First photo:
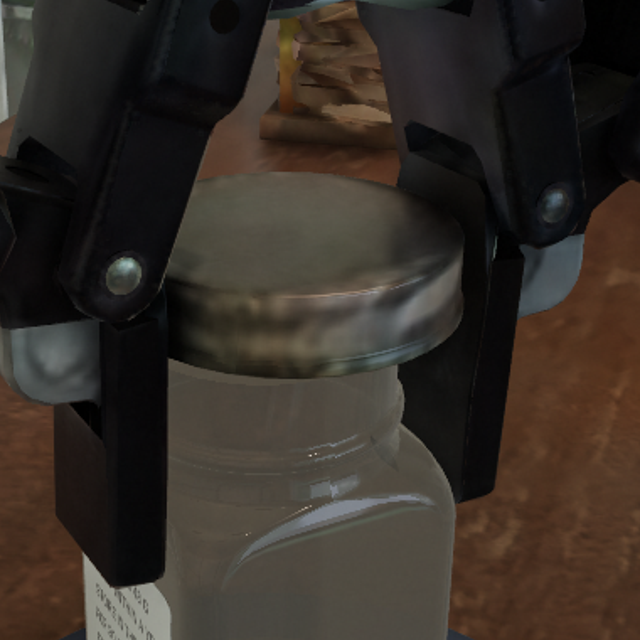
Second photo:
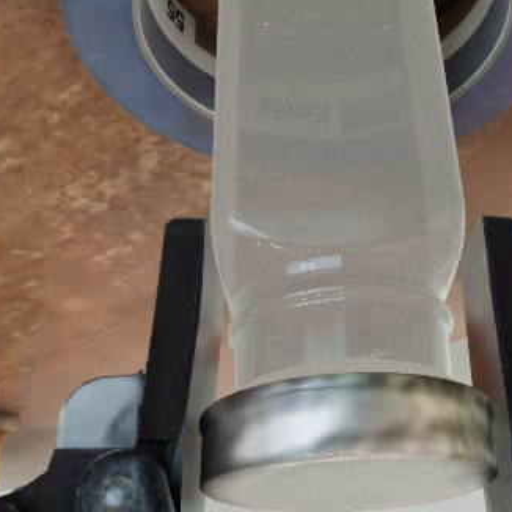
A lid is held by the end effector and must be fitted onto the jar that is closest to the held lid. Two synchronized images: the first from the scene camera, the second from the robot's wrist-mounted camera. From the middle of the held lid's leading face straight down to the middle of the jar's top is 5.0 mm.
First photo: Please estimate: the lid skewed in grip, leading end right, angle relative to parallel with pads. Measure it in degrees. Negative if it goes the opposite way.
2
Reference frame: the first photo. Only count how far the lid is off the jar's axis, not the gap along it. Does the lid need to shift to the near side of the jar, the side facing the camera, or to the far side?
far
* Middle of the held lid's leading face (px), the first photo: [286, 302]
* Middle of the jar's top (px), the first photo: [262, 320]
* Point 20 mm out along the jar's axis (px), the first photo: [264, 179]
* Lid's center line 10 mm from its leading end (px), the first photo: [288, 230]
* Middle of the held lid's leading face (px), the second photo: [345, 417]
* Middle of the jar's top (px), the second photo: [344, 397]
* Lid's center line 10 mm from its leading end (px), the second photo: [349, 484]
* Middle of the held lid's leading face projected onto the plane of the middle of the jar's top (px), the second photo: [344, 386]
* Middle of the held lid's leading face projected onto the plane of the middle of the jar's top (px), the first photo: [285, 337]
